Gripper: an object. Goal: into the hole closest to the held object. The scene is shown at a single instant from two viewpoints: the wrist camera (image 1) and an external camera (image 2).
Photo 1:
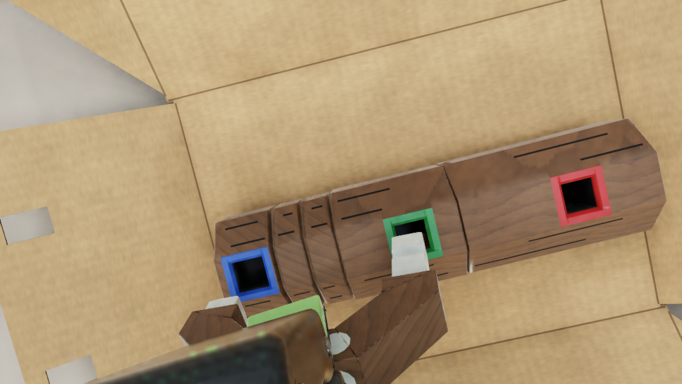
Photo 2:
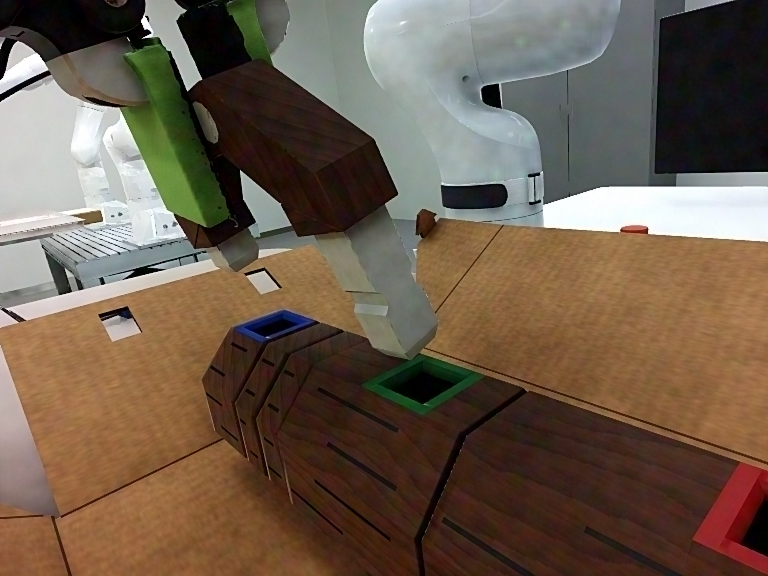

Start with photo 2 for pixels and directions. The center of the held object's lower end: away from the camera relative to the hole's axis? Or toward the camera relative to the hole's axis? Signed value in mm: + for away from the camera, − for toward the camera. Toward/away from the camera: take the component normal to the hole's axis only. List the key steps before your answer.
Photo 2: leading end at (411, 346), hole at (422, 380)
Photo 1: leading end at (409, 243), hole at (412, 237)
Let g be the gap along the axis, d the offset away from photo 2's camera, and s the offset to the right in photo 2
s ≈ -1.7 mm
In photo 2 it looks 8.0 mm out along the axis: 0.88 g + 0.47 d = 8.0
In photo 1 it looks 1.2 mm out along the axis: 0.22 g - 0.84 d - 0.5 s = 1.2
Solving: g = 8.2 mm, d = 1.7 mm
Answer: 1.7
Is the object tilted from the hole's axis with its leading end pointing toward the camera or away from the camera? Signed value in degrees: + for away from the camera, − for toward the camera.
5
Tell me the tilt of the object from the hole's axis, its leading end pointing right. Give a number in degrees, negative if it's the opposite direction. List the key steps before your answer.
Leading end at (411, 346)
50 mm back along its center line: (311, 144)
If it were straight, that would be at (385, 122)
The difference has a component of 74.1 px left
At about 4.97 px/mm, that's 74.1 / 4.97 = 14.9 mm
Its rear end leans asin(14.9 / 50) = 17° that way, so its leading end points right
Answer: 17
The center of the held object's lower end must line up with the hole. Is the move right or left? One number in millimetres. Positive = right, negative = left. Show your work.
Leading end at (411, 346), hole at (422, 380)
Gap along the axis ≈ 8.1 mm
Pushed straight in, it lands at (414, 377)
Its miss has a component of 7.4 px left
Scale that way ≈ 4.24 px/mm
Offset = 7.4 / 4.24 = 1.7 mm
Answer: 1.7
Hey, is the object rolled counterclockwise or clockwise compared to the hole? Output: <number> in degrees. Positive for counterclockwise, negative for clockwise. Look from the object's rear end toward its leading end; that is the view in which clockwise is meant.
0
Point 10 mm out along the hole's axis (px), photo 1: (415, 242)
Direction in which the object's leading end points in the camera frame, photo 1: [0.10, -0.39, 0.91]
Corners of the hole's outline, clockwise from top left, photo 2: (380, 383), (422, 361), (465, 377), (422, 402)
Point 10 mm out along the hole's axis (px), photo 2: (418, 341)
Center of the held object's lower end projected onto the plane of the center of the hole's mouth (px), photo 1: (407, 239)
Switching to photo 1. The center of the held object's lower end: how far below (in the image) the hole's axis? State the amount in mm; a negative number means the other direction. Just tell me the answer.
0.8
